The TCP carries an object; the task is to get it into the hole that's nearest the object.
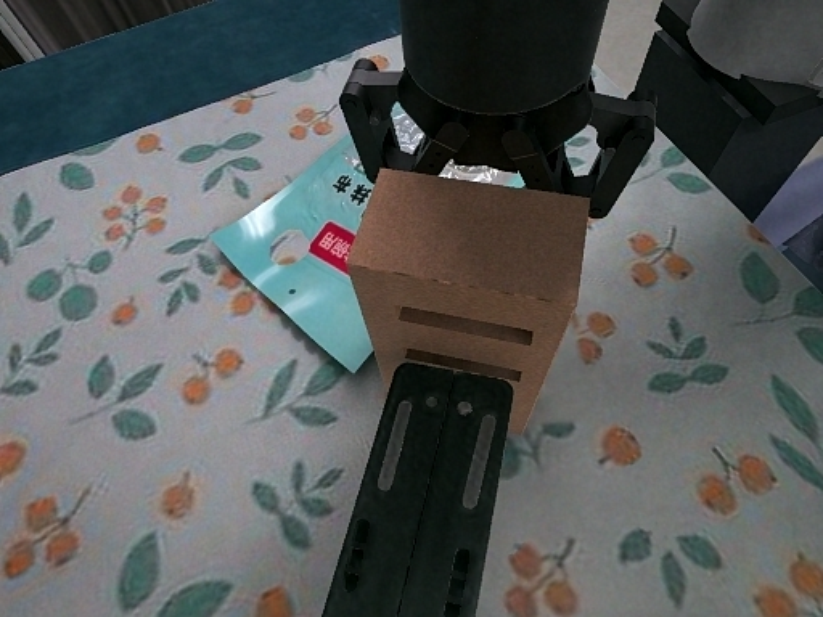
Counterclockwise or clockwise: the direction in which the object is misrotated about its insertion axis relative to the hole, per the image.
counterclockwise

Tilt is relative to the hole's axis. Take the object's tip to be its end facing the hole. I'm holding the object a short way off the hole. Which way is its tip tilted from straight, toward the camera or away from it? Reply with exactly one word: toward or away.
away

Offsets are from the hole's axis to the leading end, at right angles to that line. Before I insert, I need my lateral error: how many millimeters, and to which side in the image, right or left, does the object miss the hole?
1.3 mm, left

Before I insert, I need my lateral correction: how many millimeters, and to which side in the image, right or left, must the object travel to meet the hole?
1.3 mm, right
